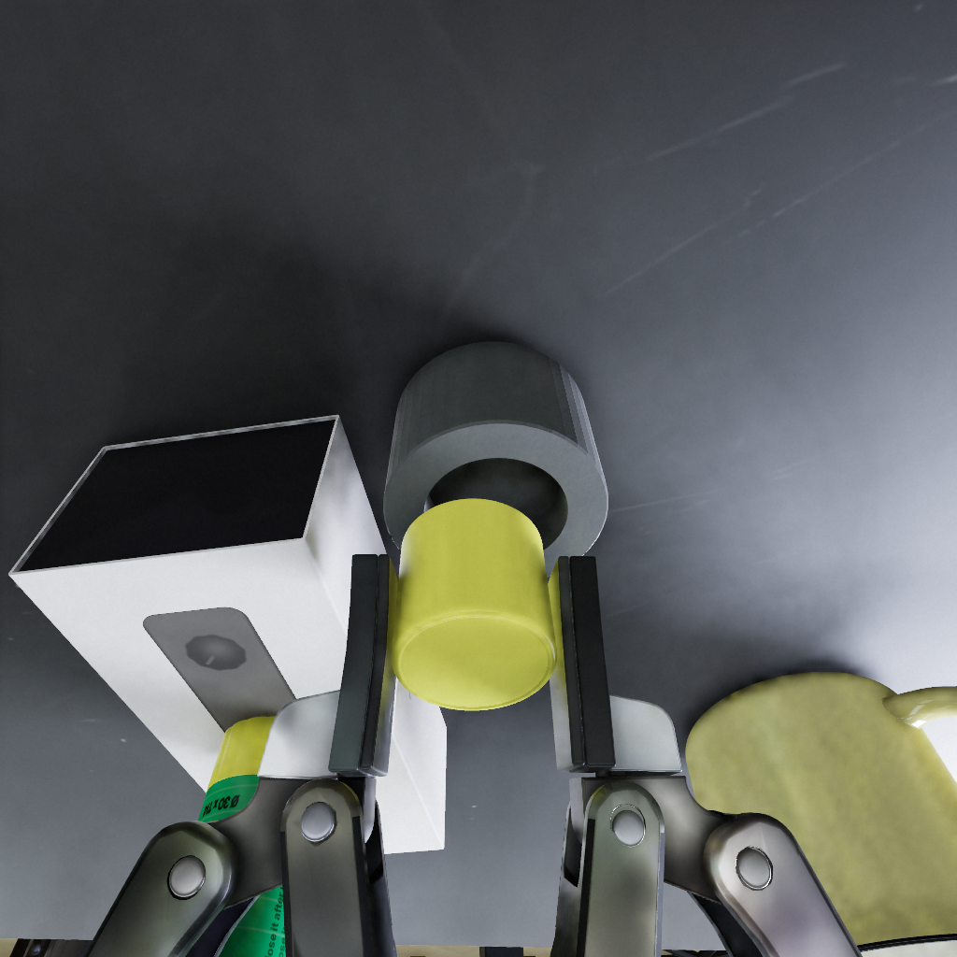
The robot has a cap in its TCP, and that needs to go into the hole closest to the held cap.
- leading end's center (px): (472, 552)
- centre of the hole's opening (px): (496, 515)
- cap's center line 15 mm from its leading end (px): (473, 605)
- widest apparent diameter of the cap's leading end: 141 px
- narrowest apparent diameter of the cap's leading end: 101 px
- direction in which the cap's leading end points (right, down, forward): [-0.02, -0.61, 0.79]
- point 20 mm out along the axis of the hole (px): (500, 584)
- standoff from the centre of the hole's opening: 6.8 mm
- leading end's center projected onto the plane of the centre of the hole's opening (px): (471, 530)
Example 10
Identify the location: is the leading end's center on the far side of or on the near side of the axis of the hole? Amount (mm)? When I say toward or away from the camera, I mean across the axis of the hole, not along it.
4.3 mm to the far side
